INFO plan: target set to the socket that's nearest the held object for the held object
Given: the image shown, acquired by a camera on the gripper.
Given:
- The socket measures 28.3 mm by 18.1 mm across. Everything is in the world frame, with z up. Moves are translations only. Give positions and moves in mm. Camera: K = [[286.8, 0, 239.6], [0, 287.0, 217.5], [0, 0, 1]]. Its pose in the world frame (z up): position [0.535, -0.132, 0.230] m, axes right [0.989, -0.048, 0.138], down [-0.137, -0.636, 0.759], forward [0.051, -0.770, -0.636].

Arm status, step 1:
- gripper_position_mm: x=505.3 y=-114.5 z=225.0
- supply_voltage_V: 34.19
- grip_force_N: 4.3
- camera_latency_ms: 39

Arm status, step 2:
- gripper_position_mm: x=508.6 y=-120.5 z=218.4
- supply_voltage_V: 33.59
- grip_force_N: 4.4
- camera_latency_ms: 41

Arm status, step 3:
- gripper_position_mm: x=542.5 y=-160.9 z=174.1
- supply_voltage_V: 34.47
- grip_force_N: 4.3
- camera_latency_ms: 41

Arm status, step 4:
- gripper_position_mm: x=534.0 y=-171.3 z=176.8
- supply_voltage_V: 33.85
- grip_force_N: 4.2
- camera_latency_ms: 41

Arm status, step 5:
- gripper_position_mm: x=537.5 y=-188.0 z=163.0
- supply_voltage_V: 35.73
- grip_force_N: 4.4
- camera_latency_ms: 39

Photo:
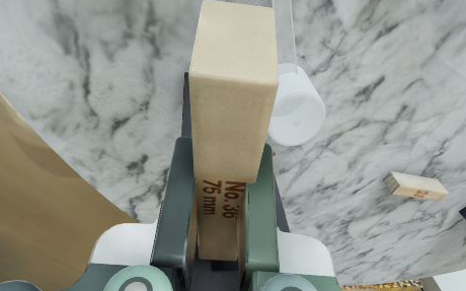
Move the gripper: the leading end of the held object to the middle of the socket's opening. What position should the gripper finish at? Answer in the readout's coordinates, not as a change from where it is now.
x=541.8 y=-194.8 z=163.4

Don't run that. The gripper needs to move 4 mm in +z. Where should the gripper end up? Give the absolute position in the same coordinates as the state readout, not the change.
x=537.5 y=-188.0 z=167.0
